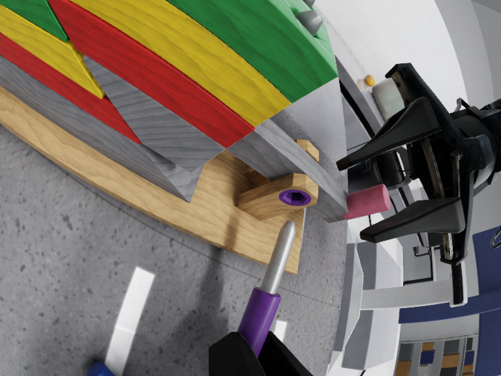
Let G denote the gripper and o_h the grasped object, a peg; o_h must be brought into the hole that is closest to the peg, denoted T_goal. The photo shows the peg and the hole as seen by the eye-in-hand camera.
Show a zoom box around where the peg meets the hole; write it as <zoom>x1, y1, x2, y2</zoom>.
<zoom>230, 160, 370, 300</zoom>
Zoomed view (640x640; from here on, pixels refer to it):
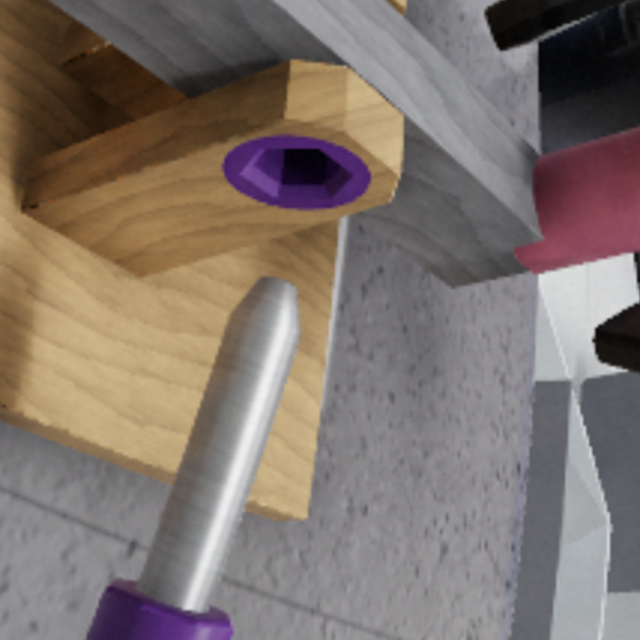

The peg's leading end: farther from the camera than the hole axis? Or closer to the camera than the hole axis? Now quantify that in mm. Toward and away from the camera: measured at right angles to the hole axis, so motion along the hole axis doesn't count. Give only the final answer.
Farther, 0.2 mm

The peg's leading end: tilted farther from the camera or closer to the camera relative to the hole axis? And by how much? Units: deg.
Closer, 13°

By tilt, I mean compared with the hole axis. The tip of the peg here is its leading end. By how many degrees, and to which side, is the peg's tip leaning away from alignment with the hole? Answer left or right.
10 degrees, right

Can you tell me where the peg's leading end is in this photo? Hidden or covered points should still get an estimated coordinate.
(278, 281)

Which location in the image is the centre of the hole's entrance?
(296, 173)

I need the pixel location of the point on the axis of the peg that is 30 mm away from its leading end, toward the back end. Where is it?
(190, 547)

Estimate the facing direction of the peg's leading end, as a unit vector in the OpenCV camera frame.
[0.33, -0.91, 0.26]

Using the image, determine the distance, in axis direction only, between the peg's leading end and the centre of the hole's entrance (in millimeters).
13.4 mm

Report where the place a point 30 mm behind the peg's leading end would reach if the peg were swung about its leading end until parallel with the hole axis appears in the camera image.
(238, 556)

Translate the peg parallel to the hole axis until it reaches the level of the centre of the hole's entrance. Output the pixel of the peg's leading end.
(291, 173)

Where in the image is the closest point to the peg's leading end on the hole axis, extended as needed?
(283, 281)
